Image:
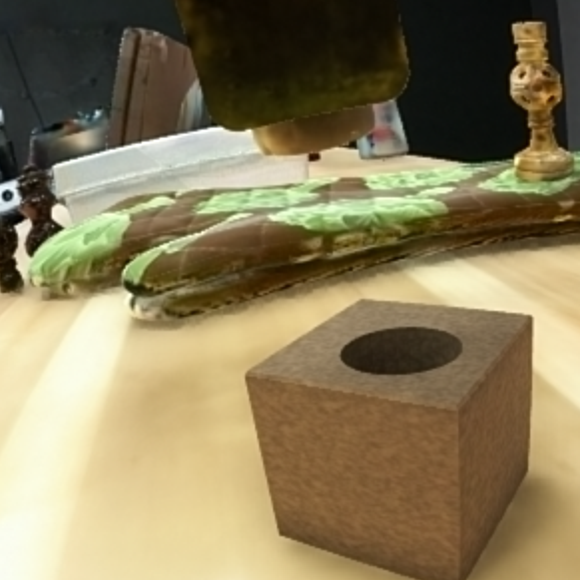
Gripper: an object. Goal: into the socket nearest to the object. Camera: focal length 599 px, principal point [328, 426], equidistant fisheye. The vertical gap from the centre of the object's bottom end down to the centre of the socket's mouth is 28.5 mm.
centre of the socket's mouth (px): [401, 348]
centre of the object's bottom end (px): [317, 142]
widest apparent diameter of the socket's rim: 123 px
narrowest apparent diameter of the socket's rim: 47 px
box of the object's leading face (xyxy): [258, 124, 377, 163]
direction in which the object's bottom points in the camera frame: [0.20, 0.73, 0.66]
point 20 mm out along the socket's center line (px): [387, 202]
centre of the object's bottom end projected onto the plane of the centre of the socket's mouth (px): [344, 346]
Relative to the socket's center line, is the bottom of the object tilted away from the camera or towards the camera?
away
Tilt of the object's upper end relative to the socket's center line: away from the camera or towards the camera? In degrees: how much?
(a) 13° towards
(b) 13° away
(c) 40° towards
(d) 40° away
a
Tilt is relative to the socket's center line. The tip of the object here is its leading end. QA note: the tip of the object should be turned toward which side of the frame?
Left
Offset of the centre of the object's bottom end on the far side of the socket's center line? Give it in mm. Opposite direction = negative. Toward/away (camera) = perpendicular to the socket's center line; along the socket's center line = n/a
3.1
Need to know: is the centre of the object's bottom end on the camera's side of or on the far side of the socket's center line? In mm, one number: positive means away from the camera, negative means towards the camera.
3.1
